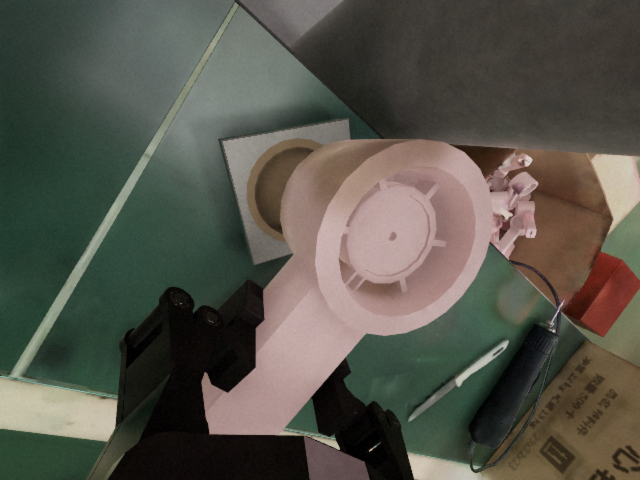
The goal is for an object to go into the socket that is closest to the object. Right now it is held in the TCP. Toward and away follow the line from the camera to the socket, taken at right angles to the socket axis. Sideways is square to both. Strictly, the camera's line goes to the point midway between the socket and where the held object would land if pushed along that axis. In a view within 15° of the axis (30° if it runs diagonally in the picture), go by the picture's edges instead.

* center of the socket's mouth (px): [299, 193]
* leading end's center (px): [347, 211]
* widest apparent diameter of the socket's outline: 90 px
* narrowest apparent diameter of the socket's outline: 84 px
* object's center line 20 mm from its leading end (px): [368, 223]
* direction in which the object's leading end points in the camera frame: [-0.32, -0.30, 0.90]
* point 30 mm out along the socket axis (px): [314, 202]
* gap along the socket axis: 92.6 mm
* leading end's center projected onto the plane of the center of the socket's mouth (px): [288, 179]
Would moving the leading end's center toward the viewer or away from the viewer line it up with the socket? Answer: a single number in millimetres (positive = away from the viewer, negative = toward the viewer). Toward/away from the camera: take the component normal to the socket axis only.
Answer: 12.3
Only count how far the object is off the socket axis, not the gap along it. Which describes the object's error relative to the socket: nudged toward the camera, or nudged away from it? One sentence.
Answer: It's nudged toward the camera.
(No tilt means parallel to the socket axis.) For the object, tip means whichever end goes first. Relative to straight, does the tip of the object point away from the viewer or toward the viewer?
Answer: away
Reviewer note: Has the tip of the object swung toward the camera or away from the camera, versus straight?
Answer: The tip has swung 3° away from the camera.
